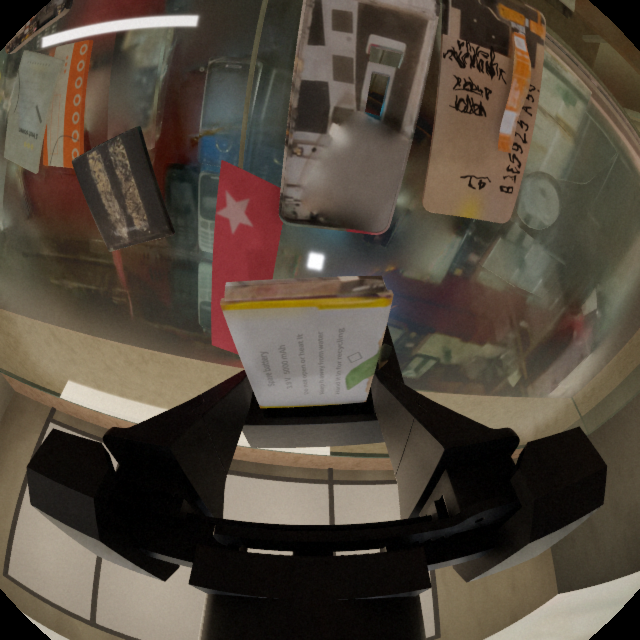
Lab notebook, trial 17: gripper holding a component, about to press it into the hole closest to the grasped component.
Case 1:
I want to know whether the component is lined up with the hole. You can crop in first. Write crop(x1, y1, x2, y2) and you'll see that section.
crop(180, 220, 440, 480)
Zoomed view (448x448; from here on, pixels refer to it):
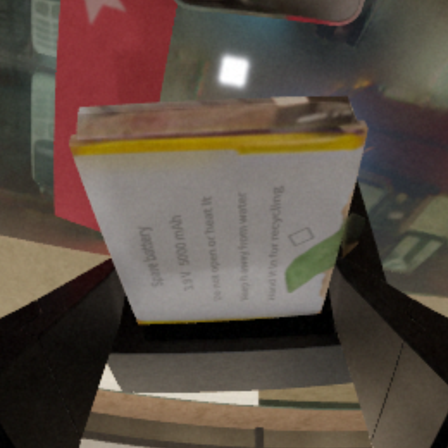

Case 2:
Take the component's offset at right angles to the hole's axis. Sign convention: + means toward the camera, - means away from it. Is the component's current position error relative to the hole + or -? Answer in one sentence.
The error is -.

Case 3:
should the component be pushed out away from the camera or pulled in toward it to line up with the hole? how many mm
pulled in toward the camera, 3 mm

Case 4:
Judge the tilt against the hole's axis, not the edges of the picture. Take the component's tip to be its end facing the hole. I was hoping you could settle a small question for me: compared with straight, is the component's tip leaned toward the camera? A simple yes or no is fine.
No

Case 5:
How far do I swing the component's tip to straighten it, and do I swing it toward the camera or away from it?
4.5°, toward the camera

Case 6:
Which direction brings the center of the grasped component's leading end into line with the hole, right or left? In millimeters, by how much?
4 mm right

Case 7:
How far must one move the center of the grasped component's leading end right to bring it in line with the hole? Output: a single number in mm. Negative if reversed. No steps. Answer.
4

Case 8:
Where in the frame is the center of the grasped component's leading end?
(229, 316)

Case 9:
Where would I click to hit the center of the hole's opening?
(242, 326)

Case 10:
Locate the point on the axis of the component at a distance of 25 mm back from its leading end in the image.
(226, 278)

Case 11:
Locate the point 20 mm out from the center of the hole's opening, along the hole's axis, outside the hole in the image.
(242, 294)

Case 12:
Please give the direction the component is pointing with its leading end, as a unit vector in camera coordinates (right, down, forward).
[0.01, 0.68, 0.74]

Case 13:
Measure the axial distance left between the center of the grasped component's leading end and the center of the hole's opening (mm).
2

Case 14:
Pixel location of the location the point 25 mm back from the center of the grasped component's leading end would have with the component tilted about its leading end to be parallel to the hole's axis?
(227, 272)

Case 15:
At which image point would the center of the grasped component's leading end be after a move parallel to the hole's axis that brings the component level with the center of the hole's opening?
(229, 319)
